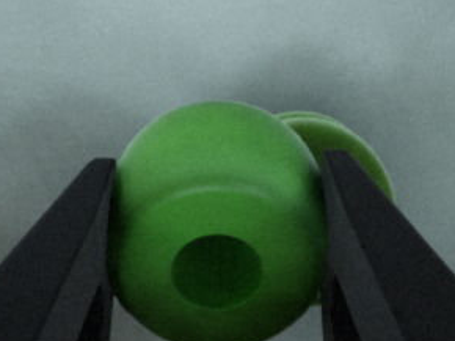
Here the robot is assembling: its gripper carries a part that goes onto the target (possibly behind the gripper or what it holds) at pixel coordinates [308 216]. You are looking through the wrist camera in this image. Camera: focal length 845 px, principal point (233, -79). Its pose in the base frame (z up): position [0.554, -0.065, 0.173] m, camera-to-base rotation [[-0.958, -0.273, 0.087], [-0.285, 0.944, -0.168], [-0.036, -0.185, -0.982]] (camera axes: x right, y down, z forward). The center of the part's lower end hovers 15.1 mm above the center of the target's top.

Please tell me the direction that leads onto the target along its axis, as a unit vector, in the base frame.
[0.00, 0.00, -1.00]
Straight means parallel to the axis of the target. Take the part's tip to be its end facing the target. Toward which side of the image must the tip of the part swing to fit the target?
Right
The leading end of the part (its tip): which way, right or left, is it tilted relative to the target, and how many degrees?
Left, 2.8°
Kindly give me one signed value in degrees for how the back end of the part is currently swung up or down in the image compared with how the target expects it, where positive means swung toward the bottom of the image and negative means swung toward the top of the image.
+29.3°
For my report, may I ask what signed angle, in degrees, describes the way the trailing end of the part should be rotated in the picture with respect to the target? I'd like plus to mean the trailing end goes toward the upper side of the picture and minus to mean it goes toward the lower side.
+29.3°
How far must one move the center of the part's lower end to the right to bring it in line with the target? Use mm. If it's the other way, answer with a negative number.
13
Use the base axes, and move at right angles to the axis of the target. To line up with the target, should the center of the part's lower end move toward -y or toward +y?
+y
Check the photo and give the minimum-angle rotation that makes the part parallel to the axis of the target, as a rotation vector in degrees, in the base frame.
[27, 11, 0]
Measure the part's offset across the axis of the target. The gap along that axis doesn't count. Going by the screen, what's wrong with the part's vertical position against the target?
It's high
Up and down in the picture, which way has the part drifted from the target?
Up
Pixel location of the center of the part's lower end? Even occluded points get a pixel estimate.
(217, 177)
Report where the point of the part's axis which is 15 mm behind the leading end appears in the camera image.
(217, 252)
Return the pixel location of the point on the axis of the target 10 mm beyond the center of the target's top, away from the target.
(312, 227)
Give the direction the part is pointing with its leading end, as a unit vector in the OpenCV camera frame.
[-0.02, -0.32, 0.95]
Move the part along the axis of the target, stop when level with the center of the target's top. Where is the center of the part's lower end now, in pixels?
(222, 166)
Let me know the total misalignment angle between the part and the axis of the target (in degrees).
29.5°
